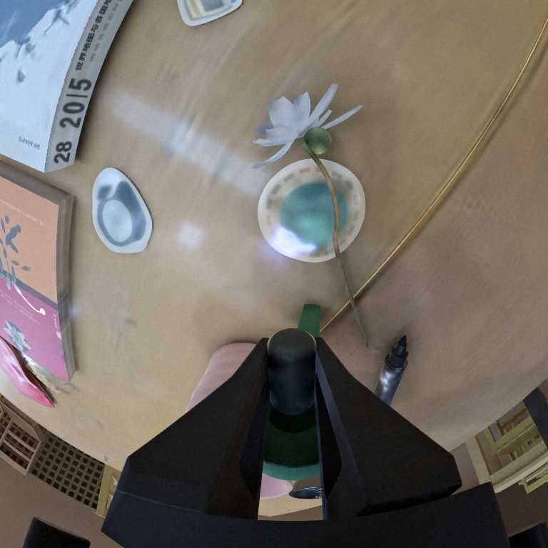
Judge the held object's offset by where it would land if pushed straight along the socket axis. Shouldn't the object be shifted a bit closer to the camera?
Yes

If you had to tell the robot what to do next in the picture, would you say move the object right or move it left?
I'd say move it right.
